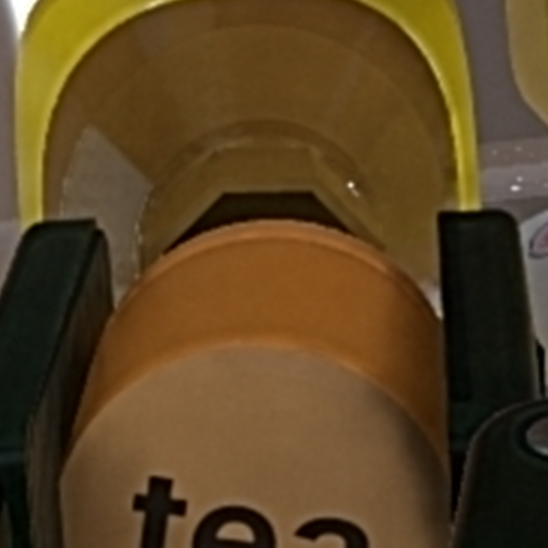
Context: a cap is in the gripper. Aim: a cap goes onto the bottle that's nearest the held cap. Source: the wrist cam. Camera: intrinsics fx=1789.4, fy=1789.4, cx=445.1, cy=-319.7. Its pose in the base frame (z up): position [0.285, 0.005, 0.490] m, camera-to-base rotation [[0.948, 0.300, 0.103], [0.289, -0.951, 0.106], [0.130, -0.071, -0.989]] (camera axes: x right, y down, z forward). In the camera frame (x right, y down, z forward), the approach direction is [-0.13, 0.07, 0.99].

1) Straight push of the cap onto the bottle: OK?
No. Tilt the cap's rear end 8 degrees right and 12 degrees toward the camera, pivoting on its leading end. Then slide it straight on.
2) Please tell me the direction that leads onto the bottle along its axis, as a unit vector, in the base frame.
[0.00, 0.00, -1.00]
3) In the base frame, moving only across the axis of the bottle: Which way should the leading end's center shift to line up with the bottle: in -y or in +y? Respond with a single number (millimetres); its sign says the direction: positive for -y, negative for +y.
-0.2
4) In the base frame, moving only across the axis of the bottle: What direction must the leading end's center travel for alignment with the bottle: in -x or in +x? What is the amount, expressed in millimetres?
-x, 0.2 mm
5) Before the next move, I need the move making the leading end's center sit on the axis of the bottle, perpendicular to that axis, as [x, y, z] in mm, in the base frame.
[-0.2, 0.2, 0.0]
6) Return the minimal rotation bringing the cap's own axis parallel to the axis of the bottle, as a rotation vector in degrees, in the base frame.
[-14, 3, 0]
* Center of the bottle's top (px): (265, 298)
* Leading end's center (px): (276, 385)
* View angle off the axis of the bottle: 15 degrees
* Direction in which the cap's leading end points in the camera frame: [-0.01, -0.15, 0.99]
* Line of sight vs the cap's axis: 30 degrees
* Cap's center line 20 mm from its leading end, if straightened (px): (286, 470)
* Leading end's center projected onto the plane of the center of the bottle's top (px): (266, 300)
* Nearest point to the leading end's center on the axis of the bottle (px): (274, 383)
